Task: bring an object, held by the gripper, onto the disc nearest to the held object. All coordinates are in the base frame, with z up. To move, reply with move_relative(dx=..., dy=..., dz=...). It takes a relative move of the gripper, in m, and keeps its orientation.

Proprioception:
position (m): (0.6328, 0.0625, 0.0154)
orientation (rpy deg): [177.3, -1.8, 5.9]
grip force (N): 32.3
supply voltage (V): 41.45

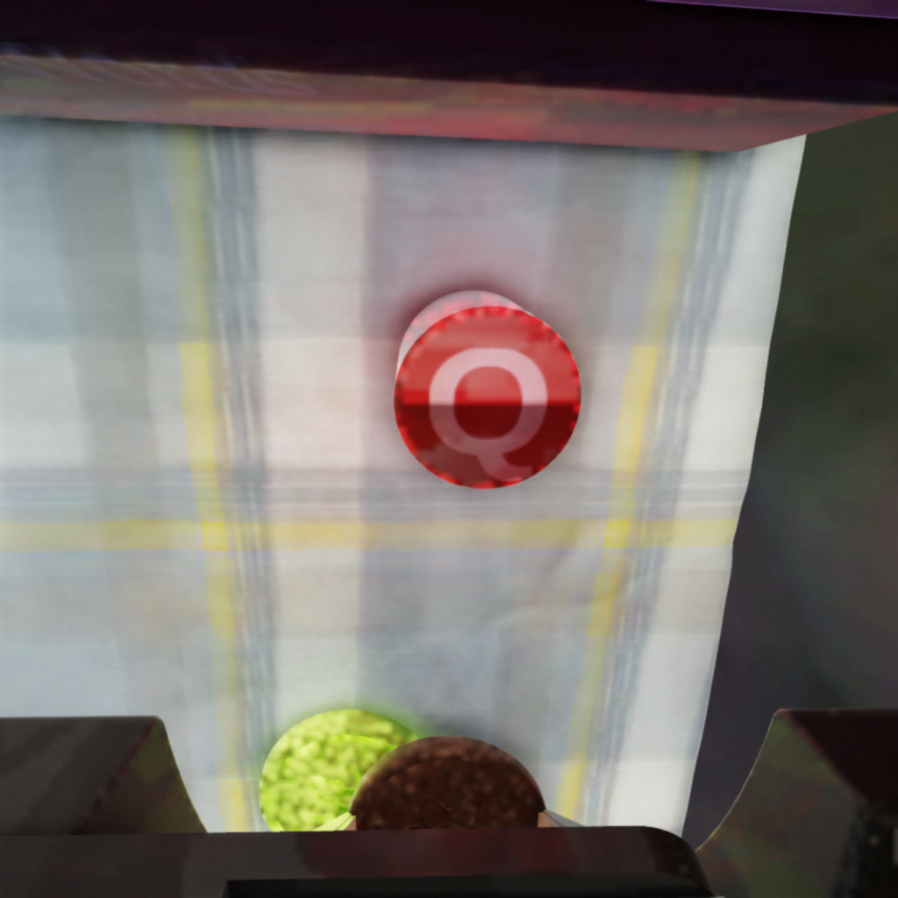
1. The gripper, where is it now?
(0.6328, 0.0625, 0.0154)
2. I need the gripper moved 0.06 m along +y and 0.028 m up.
move_relative(dx=0.0000, dy=0.0600, dz=0.0280)
